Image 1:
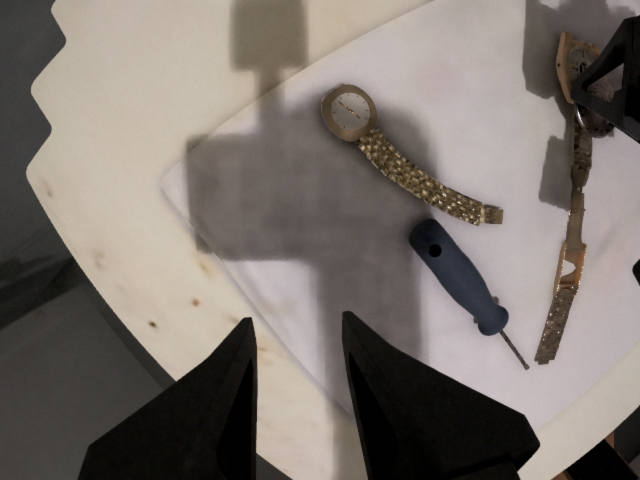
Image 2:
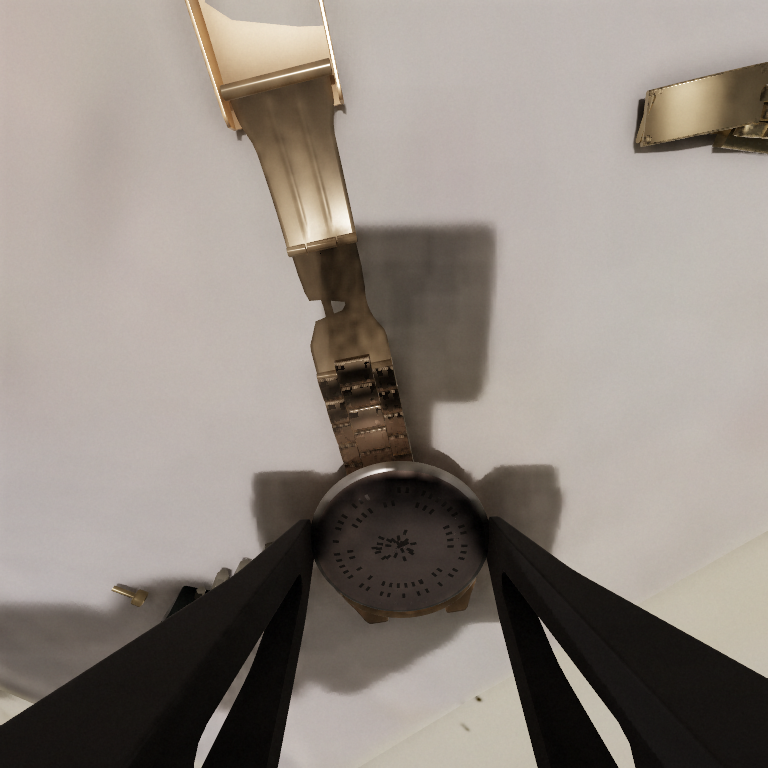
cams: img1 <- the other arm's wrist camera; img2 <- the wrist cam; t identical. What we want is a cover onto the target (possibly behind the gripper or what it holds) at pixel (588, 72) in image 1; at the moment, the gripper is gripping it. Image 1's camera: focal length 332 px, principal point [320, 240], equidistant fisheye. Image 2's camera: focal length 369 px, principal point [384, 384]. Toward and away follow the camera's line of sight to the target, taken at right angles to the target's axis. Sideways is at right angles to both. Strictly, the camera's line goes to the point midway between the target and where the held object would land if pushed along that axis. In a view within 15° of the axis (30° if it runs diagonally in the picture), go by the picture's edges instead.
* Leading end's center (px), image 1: [596, 103]
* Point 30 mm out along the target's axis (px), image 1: [614, 65]
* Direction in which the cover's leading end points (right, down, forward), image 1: [0.01, -0.34, 0.94]
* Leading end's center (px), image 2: [399, 539]
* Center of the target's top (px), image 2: [403, 573]
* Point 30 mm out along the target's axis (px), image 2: [410, 670]
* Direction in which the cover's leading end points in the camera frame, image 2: [0.01, -0.30, 0.95]
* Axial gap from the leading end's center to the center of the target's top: 9.9 mm
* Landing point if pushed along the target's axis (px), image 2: [397, 514]
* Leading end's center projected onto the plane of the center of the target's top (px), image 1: [588, 105]

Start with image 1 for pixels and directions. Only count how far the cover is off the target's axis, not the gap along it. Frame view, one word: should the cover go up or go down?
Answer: up

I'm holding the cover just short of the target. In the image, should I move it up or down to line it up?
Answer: up

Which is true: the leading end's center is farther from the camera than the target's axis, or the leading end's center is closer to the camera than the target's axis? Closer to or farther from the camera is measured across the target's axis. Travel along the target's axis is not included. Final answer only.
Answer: Closer

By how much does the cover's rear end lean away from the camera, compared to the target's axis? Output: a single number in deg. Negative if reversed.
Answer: -3

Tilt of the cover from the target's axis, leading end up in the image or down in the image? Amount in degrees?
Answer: Up, 7°

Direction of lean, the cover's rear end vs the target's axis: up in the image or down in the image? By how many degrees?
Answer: Down, 7°

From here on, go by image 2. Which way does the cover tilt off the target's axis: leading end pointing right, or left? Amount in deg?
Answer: Right, 1°
